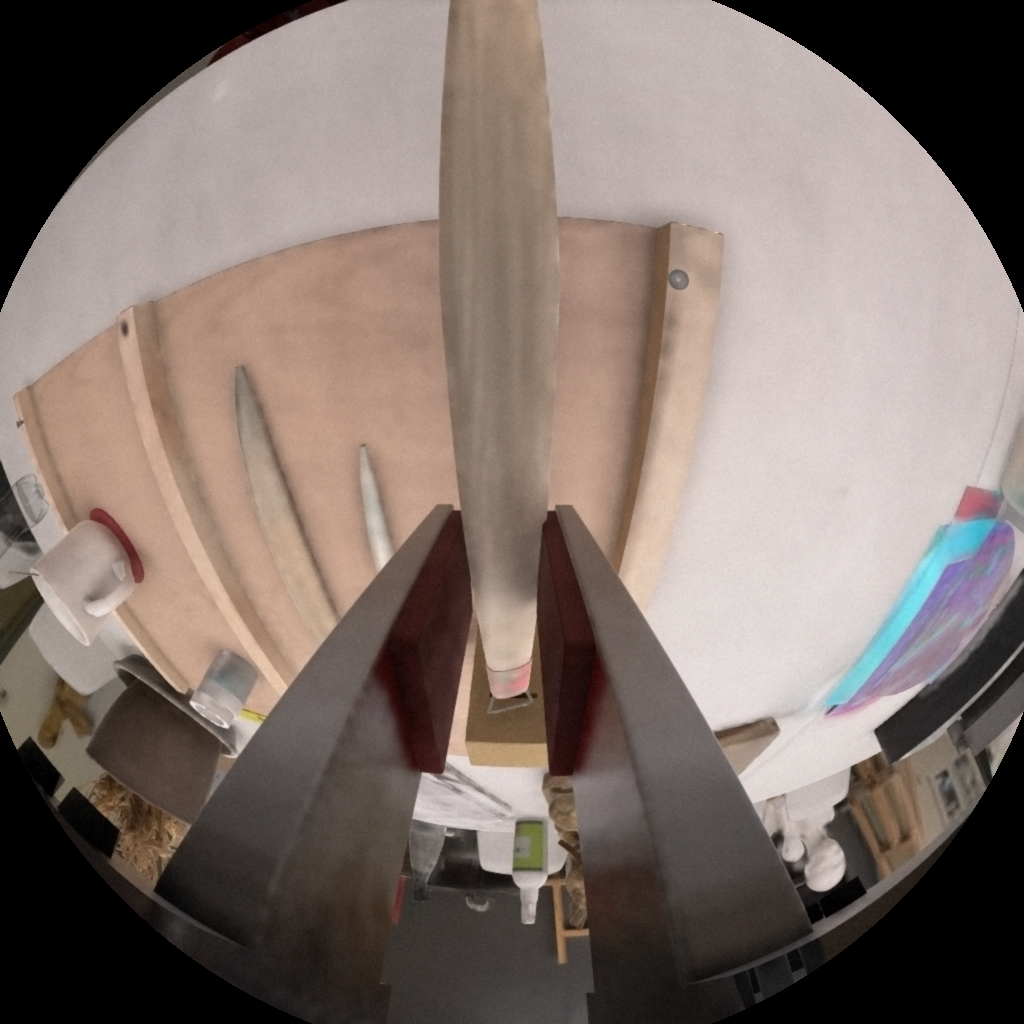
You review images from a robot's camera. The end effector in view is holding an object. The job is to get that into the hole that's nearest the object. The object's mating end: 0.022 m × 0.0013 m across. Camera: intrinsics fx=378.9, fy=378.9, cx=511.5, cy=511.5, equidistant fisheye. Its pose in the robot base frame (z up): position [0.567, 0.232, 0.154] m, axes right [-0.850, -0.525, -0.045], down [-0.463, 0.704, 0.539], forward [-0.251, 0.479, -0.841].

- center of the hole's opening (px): (513, 695)
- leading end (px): (510, 708)
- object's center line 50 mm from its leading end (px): (509, 674)
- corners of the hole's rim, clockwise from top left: (488, 692), (537, 693), (537, 698), (488, 697)
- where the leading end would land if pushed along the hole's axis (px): (510, 710)
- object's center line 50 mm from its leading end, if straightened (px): (510, 645)
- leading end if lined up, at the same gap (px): (513, 692)
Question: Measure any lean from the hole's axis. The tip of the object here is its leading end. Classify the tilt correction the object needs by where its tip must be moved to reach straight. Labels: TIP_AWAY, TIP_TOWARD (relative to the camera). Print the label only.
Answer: TIP_TOWARD
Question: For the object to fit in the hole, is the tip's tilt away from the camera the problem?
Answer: Yes
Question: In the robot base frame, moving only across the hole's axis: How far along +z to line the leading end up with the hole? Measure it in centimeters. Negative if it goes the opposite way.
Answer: -0.87
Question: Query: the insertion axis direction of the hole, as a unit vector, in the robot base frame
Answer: [-0.52, 0.85, 0.00]
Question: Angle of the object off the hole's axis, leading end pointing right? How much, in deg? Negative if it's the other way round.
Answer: 0
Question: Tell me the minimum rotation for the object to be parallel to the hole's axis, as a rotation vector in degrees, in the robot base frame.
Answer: [12, 7, 0]
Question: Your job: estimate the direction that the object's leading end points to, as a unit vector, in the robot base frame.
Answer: [-0.50, 0.83, -0.23]
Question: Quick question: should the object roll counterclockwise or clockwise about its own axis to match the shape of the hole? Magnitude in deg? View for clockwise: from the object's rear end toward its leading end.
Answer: clockwise, 17°
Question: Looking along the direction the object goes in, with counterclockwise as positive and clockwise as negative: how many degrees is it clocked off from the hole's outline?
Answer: 17°
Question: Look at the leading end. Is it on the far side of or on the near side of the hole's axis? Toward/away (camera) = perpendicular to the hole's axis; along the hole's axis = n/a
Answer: near side
